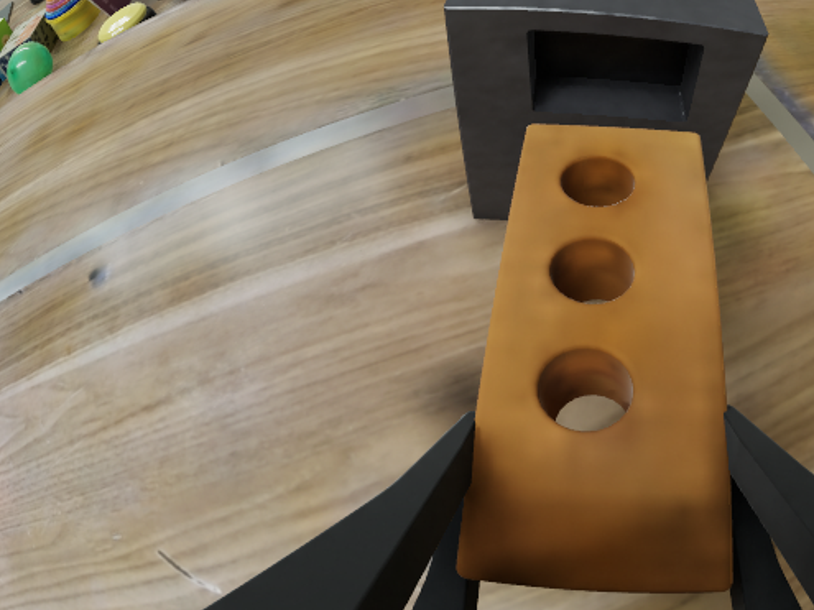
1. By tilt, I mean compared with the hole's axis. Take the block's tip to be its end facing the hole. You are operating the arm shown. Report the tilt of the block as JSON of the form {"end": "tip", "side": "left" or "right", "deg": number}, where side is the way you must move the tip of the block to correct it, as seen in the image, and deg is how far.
{"end": "tip", "side": "left", "deg": 3}

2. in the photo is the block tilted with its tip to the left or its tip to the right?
right

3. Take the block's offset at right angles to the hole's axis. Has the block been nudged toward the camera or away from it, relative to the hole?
Away from it

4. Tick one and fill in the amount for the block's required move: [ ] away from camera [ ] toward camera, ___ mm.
Toward camera, 8.9 mm

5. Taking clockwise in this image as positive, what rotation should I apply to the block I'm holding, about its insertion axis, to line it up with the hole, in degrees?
+5°

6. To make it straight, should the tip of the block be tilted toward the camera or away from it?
The tip should be tilted 5° toward the camera.

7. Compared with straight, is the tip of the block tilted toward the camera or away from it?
The tip is tilted 5° away from the camera.

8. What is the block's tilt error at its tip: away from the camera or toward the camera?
The tip is off by 5° away from the camera.
